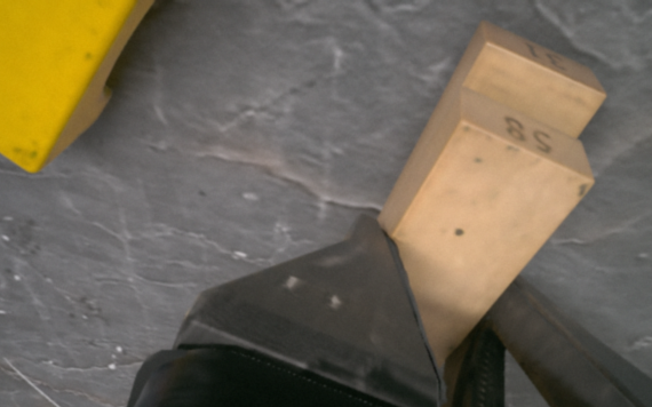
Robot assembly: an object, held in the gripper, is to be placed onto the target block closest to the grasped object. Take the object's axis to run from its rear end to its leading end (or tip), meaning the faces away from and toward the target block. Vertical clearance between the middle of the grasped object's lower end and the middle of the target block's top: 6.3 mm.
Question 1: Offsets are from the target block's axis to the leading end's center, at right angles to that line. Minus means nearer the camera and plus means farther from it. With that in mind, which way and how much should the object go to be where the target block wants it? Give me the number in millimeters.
-4.5 mm
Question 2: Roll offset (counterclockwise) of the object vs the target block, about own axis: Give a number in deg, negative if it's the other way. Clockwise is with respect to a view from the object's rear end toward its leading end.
-1
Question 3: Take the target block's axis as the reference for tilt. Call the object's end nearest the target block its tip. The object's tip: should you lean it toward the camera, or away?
away
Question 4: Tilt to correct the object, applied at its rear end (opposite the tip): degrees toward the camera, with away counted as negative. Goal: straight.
2°
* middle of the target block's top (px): (448, 226)
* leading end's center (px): (422, 260)
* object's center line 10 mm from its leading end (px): (421, 290)
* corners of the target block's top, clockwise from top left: (486, 37), (612, 94), (423, 355), (332, 320)
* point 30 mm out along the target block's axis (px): (451, 318)
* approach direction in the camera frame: [0.15, -0.61, 0.78]
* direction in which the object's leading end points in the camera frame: [0.16, -0.63, 0.76]
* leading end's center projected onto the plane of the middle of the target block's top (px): (423, 244)
